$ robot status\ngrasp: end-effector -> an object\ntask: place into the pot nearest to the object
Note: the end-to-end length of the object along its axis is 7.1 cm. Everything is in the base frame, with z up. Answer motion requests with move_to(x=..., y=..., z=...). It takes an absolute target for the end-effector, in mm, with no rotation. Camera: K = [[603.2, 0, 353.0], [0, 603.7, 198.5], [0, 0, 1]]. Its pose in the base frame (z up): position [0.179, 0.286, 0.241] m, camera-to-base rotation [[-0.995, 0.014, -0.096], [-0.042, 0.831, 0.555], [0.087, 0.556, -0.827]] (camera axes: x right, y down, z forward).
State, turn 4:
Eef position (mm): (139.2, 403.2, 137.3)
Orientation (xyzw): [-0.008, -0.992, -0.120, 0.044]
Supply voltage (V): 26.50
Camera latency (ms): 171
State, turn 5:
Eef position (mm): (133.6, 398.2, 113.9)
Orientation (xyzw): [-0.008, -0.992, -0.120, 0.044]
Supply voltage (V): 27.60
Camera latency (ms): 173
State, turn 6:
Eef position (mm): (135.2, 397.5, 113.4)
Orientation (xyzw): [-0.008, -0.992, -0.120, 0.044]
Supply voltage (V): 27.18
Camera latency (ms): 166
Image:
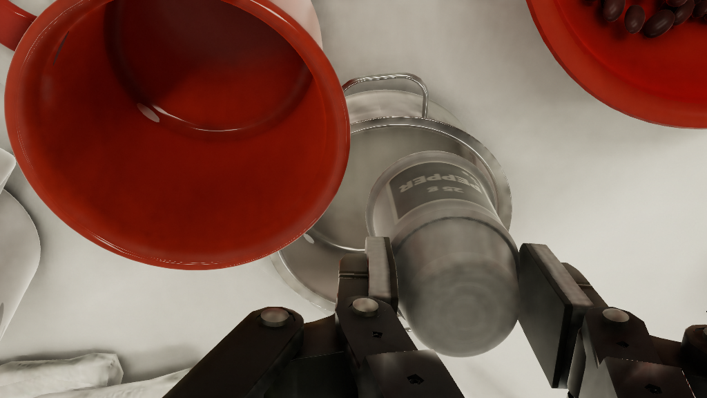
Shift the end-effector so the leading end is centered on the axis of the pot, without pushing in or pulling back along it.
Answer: move_to(x=146.3, y=416.4, z=113.4)
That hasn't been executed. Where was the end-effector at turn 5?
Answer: (133.6, 398.2, 113.9)
